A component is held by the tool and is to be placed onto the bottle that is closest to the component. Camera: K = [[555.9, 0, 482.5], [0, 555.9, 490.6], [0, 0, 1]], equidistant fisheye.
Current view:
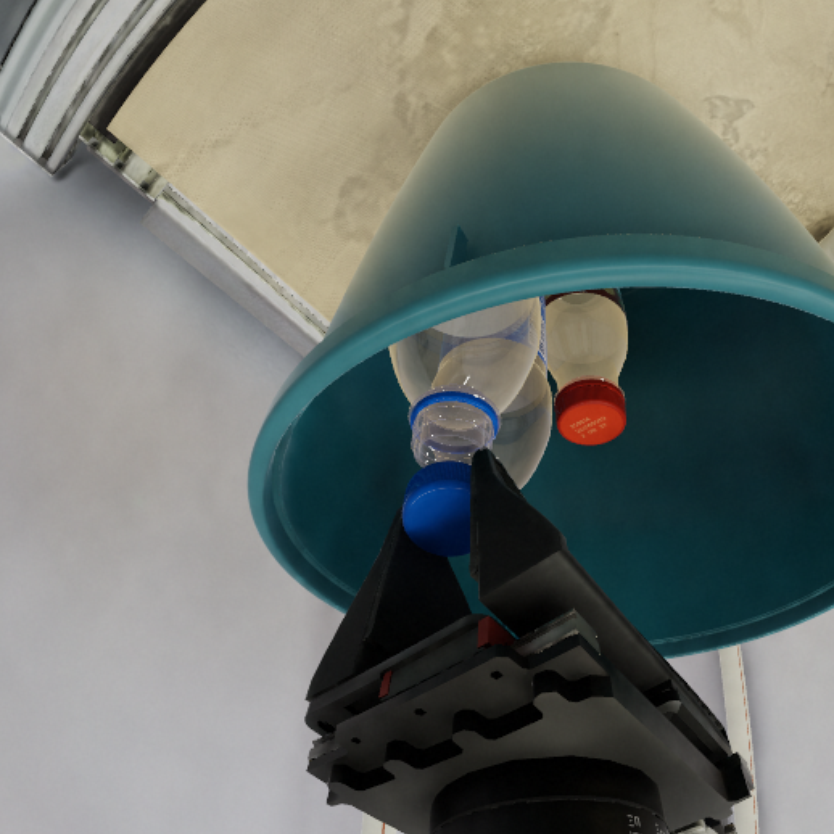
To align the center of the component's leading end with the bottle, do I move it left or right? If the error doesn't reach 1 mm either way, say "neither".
left
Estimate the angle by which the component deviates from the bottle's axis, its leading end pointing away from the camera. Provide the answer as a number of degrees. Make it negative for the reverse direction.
23
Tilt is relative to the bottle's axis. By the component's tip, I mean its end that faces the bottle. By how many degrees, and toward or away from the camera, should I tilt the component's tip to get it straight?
23 degrees, toward the camera.
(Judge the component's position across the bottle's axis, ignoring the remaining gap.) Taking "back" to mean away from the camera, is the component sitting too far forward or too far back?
too far back
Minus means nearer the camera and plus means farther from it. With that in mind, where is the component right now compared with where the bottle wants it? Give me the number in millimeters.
+8.4 mm
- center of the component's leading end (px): (450, 499)
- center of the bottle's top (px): (450, 456)
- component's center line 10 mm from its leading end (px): (449, 518)
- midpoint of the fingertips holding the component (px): (468, 504)
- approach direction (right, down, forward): [0.05, -0.84, 0.54]
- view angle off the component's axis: 35 degrees
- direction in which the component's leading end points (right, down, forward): [0.00, -0.56, 0.83]
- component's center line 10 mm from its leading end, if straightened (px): (448, 526)
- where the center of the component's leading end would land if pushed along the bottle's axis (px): (453, 471)
